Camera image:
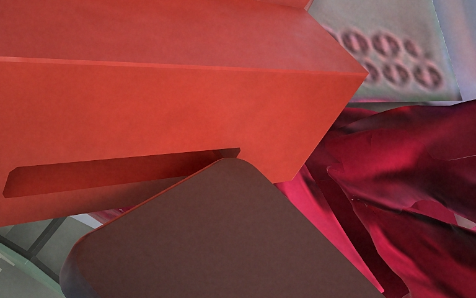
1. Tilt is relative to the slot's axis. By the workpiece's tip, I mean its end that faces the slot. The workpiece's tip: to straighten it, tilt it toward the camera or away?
Away, by 14°.
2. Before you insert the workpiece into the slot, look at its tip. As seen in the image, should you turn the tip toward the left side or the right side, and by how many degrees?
The right side, 11 degrees
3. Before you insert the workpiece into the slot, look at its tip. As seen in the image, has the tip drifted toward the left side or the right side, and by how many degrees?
The left side, 11 degrees
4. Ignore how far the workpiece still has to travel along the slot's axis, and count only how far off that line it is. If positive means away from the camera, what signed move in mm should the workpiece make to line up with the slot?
+2.9 mm
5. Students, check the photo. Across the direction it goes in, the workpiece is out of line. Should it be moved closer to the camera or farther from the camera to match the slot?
Farther
